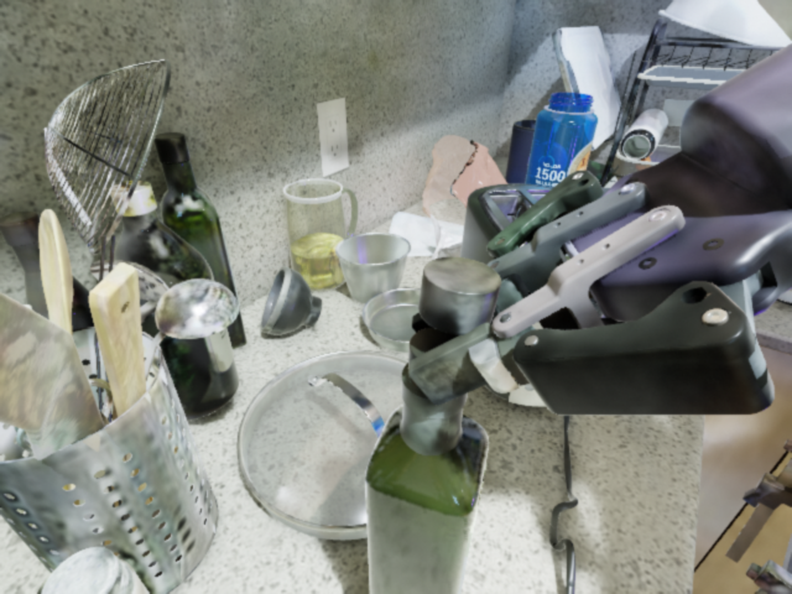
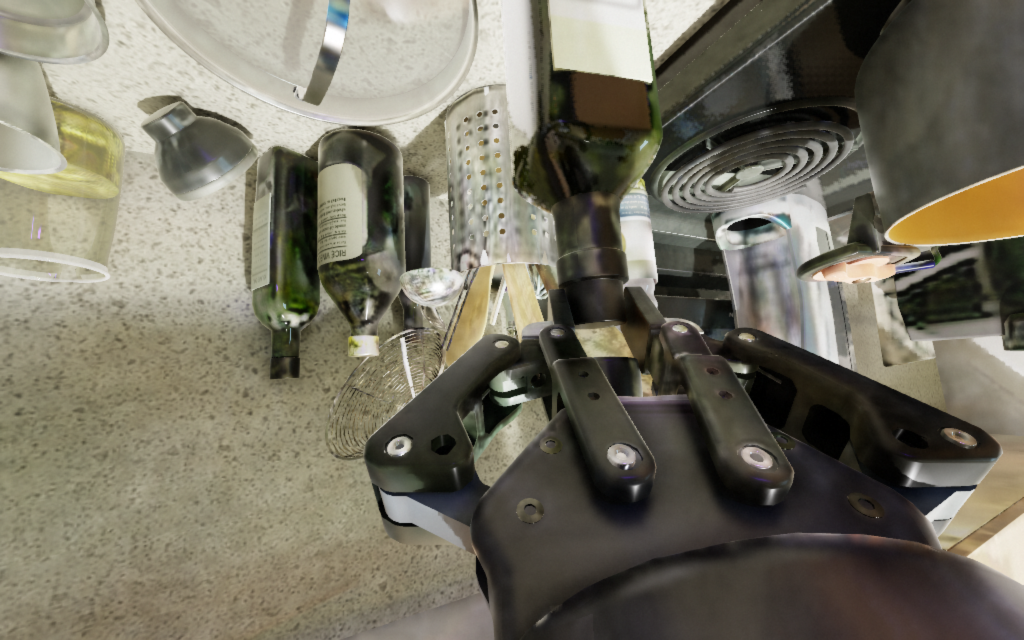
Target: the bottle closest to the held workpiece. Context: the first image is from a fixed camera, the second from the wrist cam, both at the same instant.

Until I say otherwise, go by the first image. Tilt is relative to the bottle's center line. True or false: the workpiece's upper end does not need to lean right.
true

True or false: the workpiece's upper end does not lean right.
false

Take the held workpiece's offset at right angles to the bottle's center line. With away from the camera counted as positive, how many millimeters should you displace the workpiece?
-1.5 mm

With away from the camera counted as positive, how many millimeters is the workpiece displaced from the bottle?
1.5 mm

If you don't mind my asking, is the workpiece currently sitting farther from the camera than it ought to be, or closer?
farther

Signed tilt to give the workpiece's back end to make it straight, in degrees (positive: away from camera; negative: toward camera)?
-3°

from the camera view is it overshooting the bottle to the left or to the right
to the right
